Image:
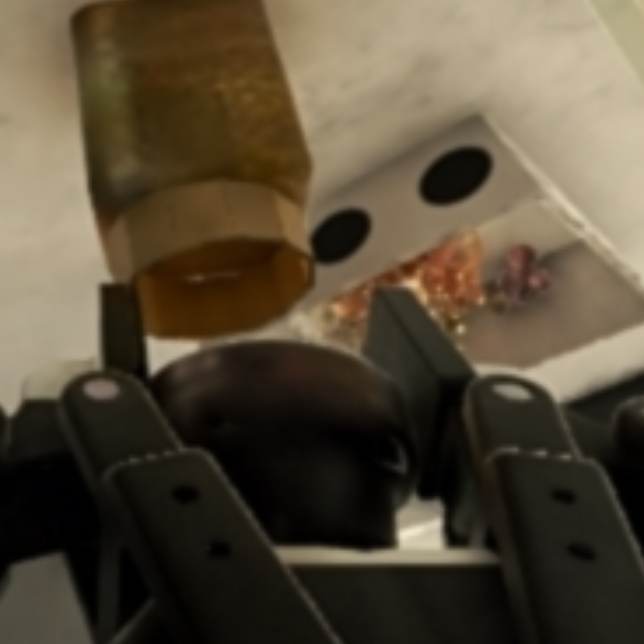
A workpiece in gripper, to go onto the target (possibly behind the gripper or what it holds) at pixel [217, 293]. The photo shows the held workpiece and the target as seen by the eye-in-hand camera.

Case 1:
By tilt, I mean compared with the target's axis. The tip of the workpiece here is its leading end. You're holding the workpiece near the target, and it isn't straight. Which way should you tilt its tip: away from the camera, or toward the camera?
toward

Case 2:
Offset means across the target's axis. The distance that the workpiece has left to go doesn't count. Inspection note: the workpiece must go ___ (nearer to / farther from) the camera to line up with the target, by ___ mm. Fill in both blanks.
Farther from, 5.0 mm

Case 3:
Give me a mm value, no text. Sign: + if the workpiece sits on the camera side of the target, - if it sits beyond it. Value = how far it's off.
5.0

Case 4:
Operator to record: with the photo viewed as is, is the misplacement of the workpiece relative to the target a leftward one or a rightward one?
Rightward

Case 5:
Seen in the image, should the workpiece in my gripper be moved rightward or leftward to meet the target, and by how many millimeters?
Leftward, 3.4 mm

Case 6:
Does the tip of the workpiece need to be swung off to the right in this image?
No.

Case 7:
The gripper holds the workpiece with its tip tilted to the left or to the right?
The tip is tilted to the right.
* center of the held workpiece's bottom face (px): (265, 411)
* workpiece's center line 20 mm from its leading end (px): (273, 521)
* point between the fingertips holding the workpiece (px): (246, 327)
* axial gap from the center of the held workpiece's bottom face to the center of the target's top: 27.1 mm
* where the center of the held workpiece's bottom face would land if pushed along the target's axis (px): (232, 276)
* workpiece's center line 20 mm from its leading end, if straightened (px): (294, 529)
